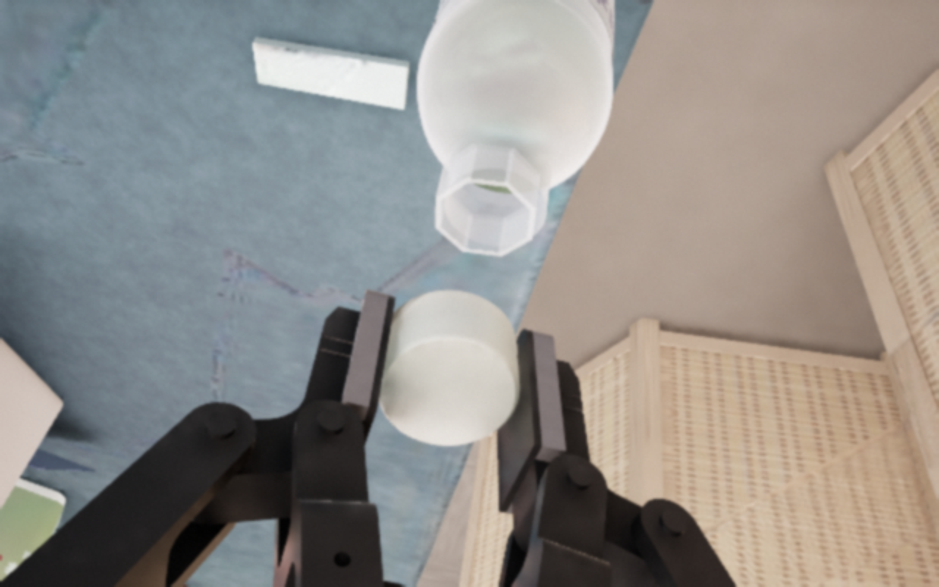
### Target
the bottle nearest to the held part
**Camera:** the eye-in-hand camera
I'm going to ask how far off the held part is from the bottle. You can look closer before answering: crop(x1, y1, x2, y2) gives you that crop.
crop(280, 70, 680, 470)
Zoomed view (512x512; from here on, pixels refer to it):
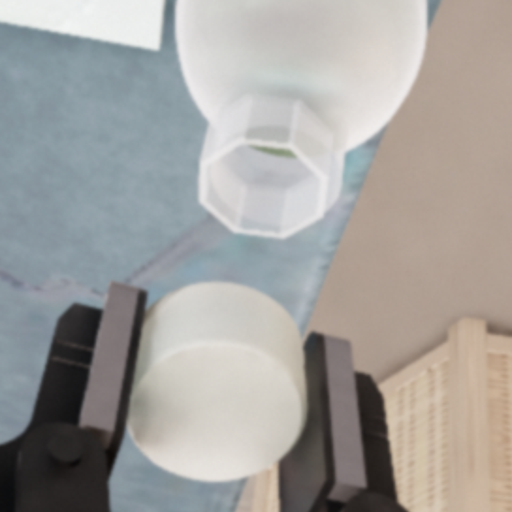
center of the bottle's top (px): (262, 190)
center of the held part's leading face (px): (215, 357)
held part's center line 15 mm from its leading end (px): (215, 408)
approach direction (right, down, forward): [0.13, -0.73, 0.67]
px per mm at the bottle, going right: 5.2
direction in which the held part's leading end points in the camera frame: [-0.02, -0.52, 0.85]
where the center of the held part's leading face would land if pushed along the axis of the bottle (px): (238, 235)
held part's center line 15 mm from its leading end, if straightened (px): (202, 425)
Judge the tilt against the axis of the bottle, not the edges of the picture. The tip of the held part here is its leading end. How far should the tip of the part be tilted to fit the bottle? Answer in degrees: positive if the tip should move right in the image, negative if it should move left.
+6°
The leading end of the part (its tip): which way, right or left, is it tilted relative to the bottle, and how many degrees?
Left, 6°
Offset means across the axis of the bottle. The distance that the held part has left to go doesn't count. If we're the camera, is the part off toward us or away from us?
away from us
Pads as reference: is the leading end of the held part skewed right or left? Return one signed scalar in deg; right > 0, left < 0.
0
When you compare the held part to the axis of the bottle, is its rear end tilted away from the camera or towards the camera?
towards
